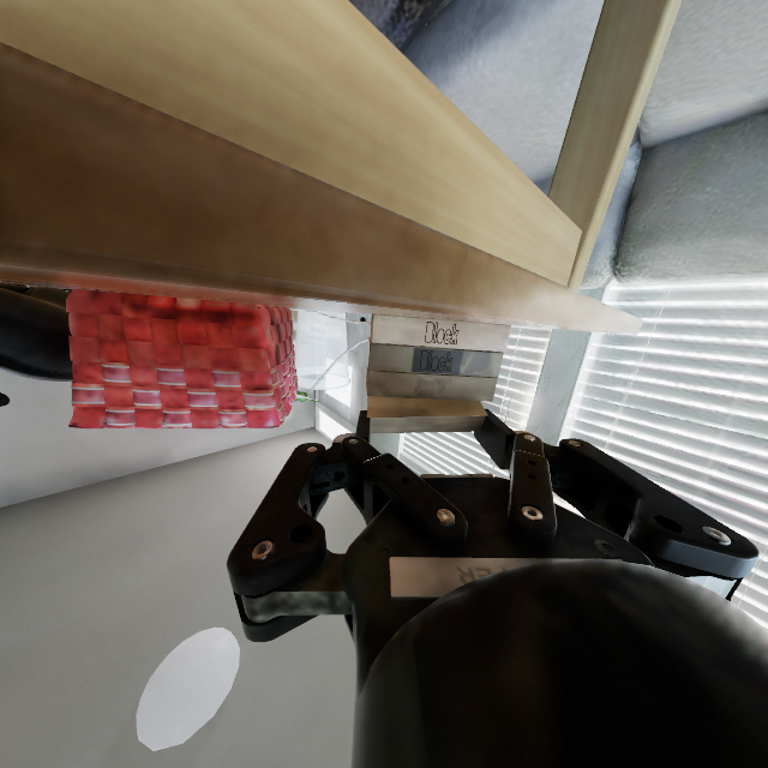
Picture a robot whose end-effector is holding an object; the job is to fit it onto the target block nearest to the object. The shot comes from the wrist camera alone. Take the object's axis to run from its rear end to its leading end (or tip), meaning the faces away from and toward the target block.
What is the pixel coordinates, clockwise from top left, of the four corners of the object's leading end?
(367, 392), (475, 391), (488, 415), (366, 417)
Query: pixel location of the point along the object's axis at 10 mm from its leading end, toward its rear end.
(423, 414)
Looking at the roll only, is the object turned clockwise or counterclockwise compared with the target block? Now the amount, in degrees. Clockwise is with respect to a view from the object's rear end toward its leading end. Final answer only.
3° counterclockwise
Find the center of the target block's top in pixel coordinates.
(426, 392)
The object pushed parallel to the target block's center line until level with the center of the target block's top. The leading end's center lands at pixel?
(426, 390)
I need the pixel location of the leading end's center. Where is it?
(424, 403)
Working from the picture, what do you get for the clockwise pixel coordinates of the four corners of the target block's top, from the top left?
(365, 384), (474, 389), (493, 402), (366, 396)
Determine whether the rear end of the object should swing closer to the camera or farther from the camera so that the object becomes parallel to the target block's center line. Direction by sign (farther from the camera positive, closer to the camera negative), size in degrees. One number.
-21
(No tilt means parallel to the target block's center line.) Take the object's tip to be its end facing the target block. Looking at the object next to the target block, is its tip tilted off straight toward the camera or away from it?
Its tip is tilted off toward the camera.
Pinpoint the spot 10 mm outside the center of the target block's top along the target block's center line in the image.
(424, 407)
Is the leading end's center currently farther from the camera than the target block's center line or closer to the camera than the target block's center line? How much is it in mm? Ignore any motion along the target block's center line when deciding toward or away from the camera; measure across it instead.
Hard to tell from this view: probably between 5.0 mm closer and 7.0 mm farther. I'd look again from closer, or from another side.
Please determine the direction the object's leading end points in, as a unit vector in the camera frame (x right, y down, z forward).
[0.01, -0.81, -0.59]
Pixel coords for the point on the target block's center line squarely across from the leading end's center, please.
(424, 405)
